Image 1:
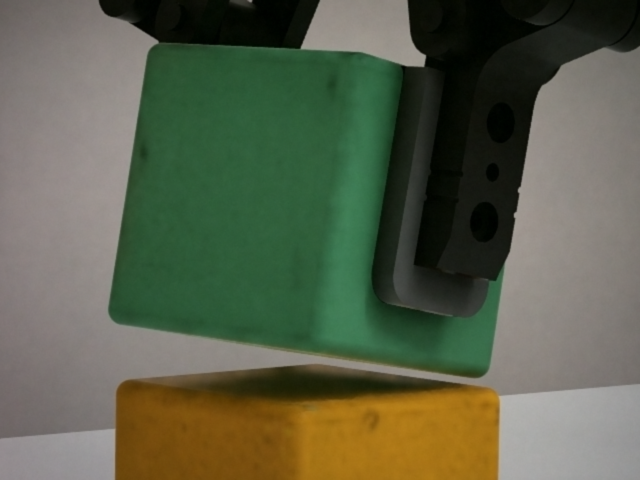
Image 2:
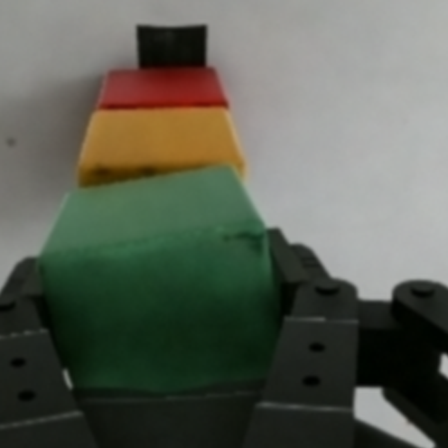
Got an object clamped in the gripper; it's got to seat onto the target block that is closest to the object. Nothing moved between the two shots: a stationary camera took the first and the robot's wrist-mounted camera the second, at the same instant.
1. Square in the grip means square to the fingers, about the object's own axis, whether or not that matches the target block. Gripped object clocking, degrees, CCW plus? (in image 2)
+7°
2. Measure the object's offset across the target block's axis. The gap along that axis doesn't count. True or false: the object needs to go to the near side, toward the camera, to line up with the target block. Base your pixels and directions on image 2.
True
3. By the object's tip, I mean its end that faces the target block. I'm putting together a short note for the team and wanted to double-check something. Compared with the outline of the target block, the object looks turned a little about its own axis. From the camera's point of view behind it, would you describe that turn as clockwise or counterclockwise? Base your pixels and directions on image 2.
Counterclockwise
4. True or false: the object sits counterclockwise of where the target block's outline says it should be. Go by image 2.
True.
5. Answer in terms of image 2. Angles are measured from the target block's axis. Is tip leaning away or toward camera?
away
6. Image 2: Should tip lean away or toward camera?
toward
